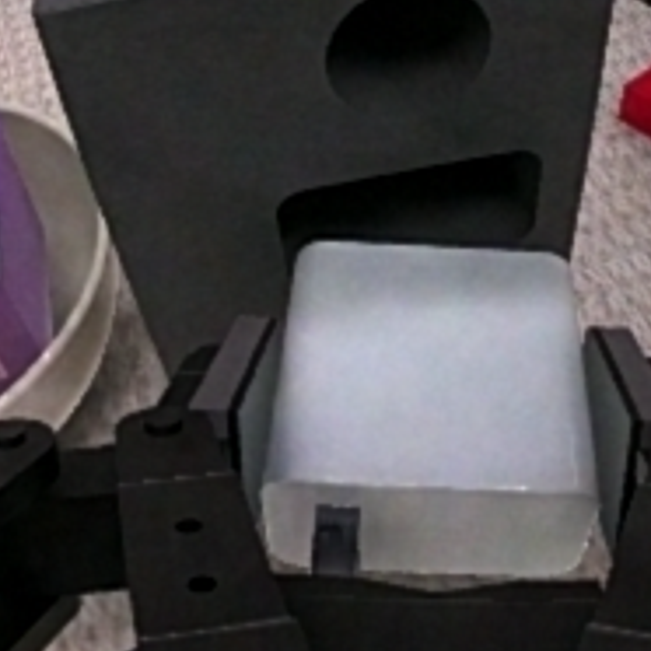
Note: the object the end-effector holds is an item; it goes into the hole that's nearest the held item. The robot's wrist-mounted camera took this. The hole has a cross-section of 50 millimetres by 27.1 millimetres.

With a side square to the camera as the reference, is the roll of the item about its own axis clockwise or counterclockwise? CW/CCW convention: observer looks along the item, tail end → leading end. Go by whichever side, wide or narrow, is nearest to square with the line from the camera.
clockwise
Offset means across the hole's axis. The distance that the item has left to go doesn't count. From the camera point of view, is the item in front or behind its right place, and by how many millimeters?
Behind, 5 mm
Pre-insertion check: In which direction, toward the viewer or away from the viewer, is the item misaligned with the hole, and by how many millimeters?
Away from the viewer, 5 mm
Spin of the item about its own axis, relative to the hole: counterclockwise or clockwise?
clockwise
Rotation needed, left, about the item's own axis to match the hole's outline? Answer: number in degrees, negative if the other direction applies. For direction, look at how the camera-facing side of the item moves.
4
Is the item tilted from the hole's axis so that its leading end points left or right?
right
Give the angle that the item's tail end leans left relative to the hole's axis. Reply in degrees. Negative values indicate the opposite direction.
13
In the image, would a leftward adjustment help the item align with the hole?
No
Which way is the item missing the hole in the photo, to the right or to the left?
It's missing it to the left.
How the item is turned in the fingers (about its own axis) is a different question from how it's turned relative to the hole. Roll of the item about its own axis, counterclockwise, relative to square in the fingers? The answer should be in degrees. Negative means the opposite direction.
-2
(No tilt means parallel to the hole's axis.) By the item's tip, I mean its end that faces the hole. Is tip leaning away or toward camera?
away
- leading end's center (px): [432, 297]
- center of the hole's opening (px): [412, 219]
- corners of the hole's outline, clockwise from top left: [272, 195], [545, 145], [533, 240], [289, 289]
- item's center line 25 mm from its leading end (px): [430, 406]
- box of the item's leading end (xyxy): [295, 237, 576, 350]
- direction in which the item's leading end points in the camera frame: [0.01, -0.69, 0.73]
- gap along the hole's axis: 15 mm
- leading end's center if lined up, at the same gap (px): [432, 281]
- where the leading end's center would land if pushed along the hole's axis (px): [412, 236]
